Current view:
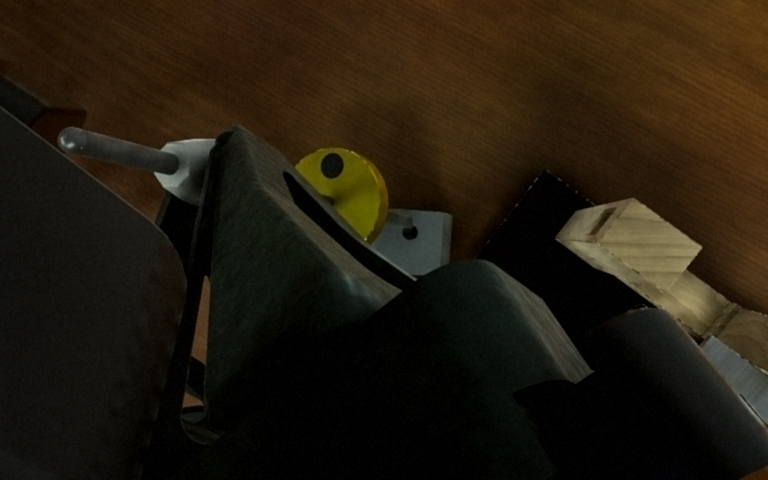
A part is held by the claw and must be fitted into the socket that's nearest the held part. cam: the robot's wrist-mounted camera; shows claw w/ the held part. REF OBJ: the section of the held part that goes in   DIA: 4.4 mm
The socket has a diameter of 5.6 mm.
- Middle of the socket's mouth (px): [409, 232]
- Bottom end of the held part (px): [410, 222]
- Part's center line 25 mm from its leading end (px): [384, 216]
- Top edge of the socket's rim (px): [409, 224]
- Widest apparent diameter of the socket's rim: 16 px
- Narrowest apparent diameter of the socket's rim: 15 px
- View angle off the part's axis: 21°
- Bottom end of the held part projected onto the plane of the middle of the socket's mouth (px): [411, 222]
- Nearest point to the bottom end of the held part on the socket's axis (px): [409, 232]

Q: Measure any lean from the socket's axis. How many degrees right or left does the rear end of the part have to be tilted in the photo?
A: 13° right.

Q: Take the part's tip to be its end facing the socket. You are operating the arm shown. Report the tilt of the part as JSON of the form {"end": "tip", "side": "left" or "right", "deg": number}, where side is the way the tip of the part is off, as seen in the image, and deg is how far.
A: {"end": "tip", "side": "right", "deg": 13}

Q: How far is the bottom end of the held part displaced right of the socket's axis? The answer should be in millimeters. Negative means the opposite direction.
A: 1

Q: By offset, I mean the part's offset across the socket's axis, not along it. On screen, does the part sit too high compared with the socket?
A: Yes

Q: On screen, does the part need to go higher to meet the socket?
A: No

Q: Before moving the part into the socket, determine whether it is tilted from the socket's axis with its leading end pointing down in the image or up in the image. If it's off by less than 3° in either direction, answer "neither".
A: Down
